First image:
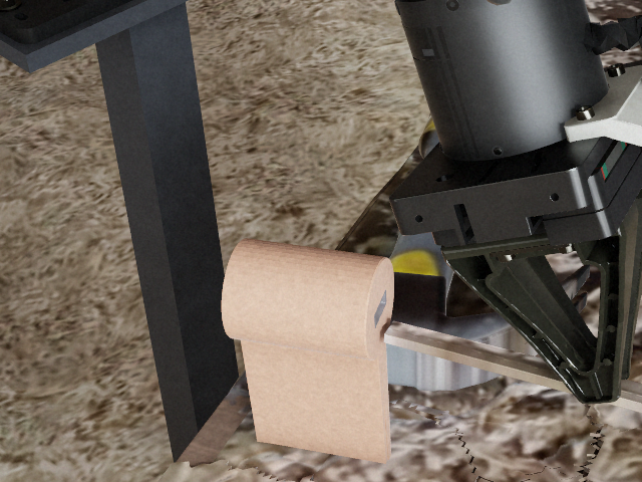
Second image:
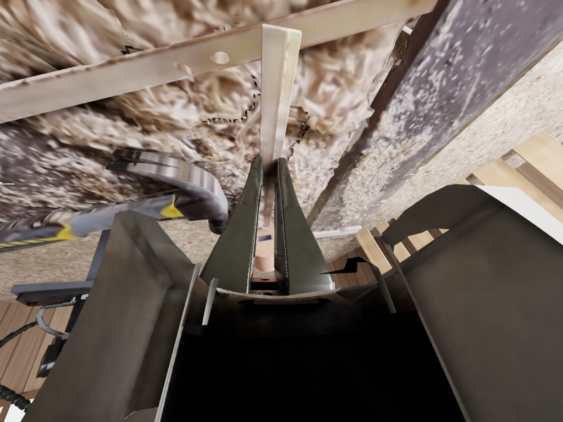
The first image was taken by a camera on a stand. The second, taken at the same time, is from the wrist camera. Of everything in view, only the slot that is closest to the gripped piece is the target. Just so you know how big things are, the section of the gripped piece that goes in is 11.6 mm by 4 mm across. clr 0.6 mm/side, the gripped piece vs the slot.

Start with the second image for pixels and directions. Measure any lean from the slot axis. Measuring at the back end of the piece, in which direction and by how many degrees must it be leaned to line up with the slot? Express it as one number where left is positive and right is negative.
+6°

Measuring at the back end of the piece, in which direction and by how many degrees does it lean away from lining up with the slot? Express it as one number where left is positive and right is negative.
-6°

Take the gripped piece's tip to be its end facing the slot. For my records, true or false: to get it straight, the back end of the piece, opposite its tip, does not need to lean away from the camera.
True

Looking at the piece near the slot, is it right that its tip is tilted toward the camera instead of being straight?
Yes

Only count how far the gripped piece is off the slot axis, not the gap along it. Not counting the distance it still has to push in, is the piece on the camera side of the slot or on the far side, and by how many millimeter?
On the far side, 9.7 mm.

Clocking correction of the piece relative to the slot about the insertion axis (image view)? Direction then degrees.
CCW 12 deg

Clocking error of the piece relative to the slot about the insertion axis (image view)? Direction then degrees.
CW 12 deg

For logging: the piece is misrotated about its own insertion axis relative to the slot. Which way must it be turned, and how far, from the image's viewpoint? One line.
counterclockwise 12 degrees
